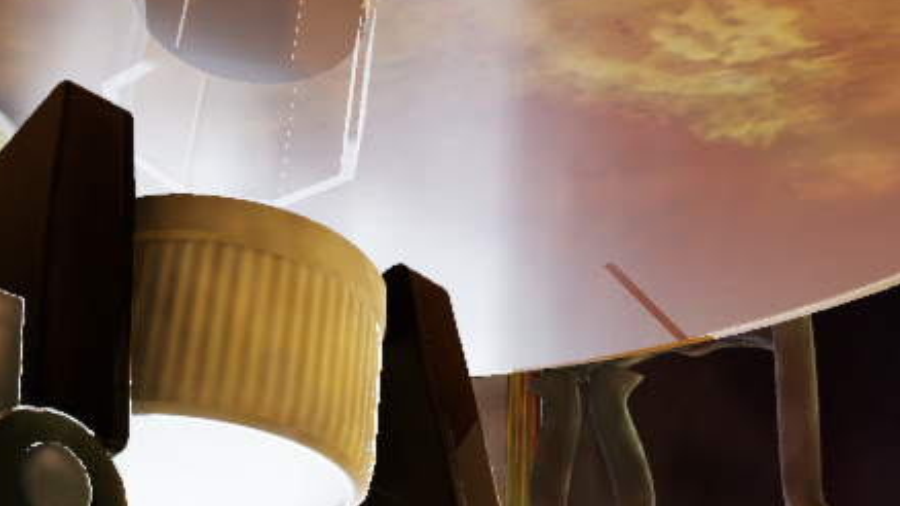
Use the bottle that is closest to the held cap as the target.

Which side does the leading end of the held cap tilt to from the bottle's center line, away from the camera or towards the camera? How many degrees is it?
0 degrees

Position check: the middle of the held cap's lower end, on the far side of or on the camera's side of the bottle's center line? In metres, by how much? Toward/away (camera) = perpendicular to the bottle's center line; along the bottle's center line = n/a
0.004 m to the far side

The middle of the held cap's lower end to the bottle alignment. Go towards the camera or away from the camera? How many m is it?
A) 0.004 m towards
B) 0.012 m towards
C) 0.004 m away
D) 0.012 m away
A

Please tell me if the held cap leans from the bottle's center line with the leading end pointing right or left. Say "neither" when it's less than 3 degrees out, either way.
neither

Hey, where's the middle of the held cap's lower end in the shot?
[216, 286]

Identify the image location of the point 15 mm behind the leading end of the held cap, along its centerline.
[195, 428]

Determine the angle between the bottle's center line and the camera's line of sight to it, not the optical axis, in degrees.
55

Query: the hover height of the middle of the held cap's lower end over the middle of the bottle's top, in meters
0.015

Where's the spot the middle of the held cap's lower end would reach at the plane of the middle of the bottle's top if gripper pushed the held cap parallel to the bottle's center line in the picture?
[237, 157]
